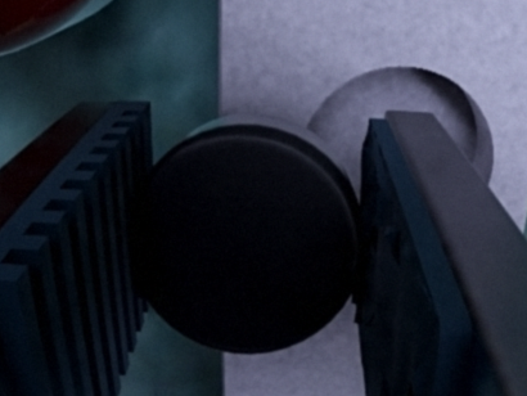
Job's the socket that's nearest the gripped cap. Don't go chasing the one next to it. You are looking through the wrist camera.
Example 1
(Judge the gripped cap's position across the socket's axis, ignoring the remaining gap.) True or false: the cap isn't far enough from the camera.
False
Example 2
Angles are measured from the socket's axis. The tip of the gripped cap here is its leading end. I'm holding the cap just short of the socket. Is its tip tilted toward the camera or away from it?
Away from the camera.
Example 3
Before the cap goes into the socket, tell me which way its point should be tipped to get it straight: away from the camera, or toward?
Toward
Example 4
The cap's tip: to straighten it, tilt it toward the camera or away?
Toward, by 12°.
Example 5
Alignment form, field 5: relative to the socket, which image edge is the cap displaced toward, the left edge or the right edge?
Left edge
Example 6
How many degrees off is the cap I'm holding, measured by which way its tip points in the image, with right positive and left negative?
-2°
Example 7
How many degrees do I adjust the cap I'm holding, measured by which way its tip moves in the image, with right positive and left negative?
2°
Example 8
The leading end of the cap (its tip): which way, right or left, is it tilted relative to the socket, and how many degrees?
Left, 2°
